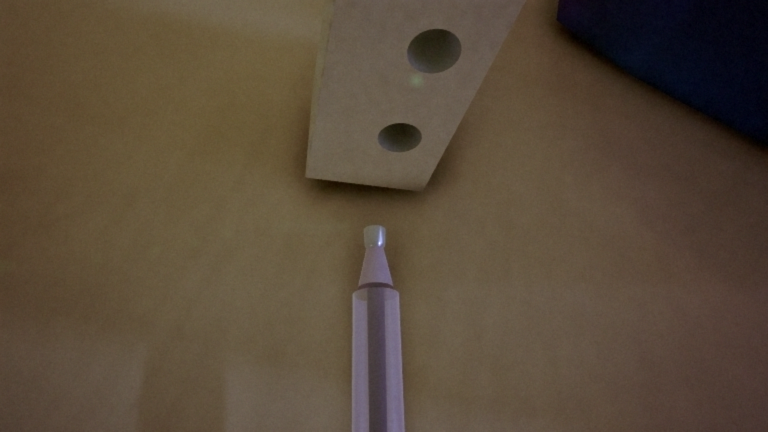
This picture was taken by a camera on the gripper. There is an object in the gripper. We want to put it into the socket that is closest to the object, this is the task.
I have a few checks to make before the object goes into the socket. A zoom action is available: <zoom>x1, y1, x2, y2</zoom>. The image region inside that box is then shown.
<zoom>190, 90, 520, 420</zoom>
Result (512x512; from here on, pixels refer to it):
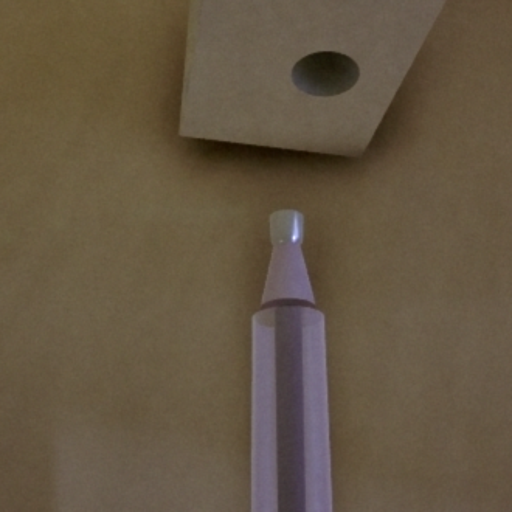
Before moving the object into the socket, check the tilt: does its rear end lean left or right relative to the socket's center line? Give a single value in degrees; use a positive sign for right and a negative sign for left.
0
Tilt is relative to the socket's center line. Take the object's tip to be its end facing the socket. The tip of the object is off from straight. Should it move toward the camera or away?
away
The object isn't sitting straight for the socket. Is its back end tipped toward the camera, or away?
Away
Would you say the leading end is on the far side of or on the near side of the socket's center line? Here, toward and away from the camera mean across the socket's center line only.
Near side
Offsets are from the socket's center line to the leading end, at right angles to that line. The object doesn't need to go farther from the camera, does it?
Yes, it does.
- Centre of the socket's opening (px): [325, 74]
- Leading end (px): [286, 217]
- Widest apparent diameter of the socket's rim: 68 px
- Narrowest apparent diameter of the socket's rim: 45 px
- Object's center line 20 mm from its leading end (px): [288, 344]
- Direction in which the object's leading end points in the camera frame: [-0.03, -0.88, 0.47]
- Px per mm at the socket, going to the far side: 3.7
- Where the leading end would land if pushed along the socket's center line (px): [284, 67]
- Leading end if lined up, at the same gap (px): [332, 223]
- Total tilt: 3°
